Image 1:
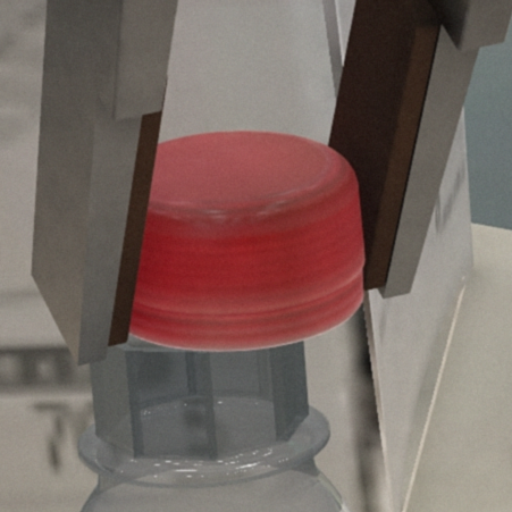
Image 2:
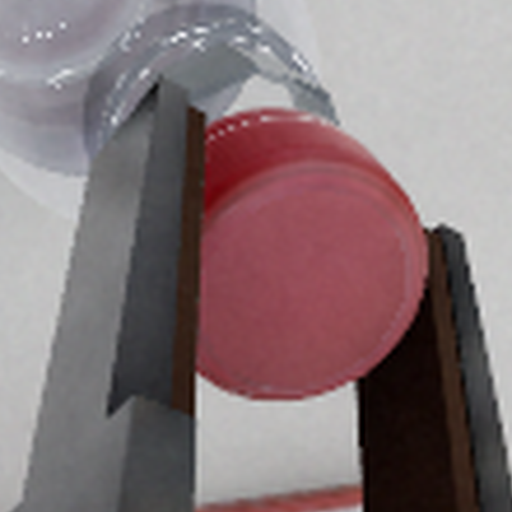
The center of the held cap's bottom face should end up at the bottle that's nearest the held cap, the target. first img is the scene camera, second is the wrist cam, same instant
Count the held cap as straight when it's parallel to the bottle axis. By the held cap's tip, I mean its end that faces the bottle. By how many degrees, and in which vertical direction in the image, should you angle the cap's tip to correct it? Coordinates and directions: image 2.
3° down

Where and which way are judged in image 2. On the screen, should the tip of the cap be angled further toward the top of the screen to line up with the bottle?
No

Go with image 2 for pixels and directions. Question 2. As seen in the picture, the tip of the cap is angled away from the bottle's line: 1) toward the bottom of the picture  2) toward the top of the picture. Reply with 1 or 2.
2

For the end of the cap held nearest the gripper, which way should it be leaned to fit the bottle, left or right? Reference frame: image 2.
right

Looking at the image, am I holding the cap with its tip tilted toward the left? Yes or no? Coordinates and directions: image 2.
No

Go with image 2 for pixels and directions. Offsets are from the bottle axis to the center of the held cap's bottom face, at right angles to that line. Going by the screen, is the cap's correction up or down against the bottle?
The correction is up on the screen.

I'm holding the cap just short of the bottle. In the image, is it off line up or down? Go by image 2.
down

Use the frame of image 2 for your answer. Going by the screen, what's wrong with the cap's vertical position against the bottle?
It's low
